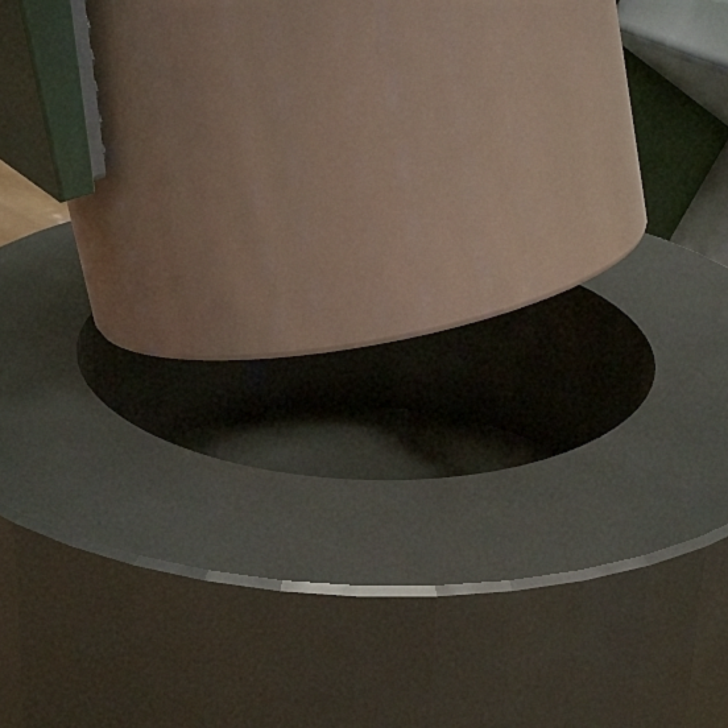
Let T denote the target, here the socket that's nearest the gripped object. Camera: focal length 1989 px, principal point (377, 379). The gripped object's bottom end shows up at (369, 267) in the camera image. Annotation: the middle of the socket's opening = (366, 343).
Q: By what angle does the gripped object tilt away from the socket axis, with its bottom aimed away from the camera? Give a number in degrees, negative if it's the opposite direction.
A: -8
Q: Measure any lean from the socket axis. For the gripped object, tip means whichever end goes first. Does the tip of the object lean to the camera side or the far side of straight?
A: It leans to the camera side, by 8°.
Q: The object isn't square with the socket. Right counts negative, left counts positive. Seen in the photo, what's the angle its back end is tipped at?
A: 12°
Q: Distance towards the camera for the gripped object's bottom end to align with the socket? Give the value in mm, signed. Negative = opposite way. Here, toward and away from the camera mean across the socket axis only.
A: 4
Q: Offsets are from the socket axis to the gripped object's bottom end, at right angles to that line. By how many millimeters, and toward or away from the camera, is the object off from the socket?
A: 4 mm away from the camera.
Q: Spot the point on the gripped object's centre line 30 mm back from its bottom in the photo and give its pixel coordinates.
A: (330, 58)
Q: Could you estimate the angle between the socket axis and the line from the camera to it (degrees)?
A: 66°
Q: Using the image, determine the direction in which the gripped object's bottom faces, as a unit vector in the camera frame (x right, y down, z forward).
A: [0.18, 0.94, 0.30]
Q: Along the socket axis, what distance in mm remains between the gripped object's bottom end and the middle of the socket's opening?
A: 10 mm
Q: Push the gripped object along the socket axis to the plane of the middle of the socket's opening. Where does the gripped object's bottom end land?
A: (367, 333)
